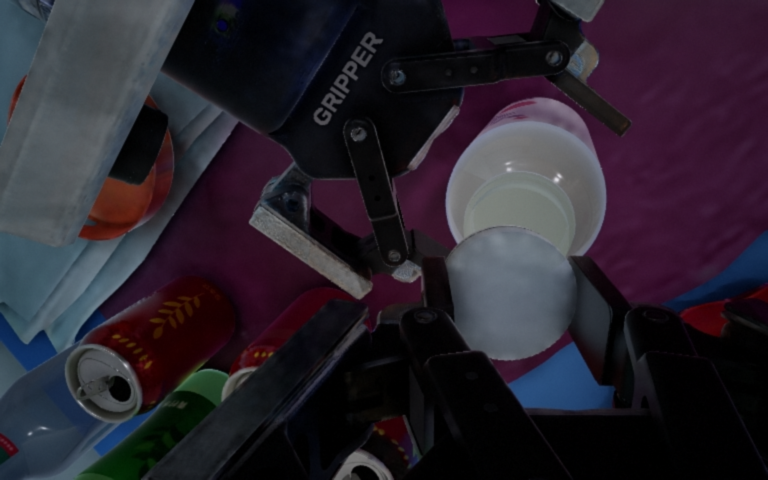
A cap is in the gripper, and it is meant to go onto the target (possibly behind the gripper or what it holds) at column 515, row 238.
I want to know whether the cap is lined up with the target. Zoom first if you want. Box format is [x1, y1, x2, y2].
[370, 120, 660, 410]
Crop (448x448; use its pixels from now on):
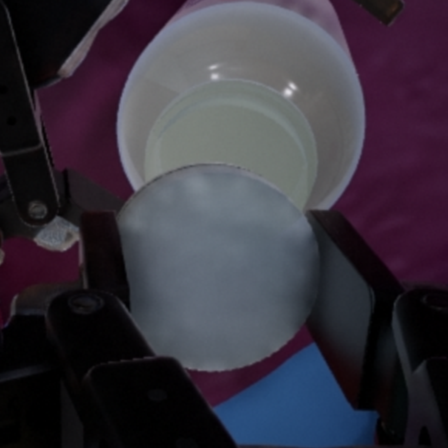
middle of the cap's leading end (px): (205, 258)
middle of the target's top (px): (224, 183)
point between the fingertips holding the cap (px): (204, 252)
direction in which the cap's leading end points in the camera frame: [0.06, -0.21, 0.97]
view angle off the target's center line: 18°
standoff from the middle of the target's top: 24 mm
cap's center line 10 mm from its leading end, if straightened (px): (202, 278)
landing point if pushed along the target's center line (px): (213, 217)

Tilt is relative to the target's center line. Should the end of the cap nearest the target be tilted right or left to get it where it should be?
right

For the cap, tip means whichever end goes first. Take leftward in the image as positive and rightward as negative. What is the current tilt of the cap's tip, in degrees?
11°

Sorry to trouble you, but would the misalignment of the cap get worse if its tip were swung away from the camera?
Yes

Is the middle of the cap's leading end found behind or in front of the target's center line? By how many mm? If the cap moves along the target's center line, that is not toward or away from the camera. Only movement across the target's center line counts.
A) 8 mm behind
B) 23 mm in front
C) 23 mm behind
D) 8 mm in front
A

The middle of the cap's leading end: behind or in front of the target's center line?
behind
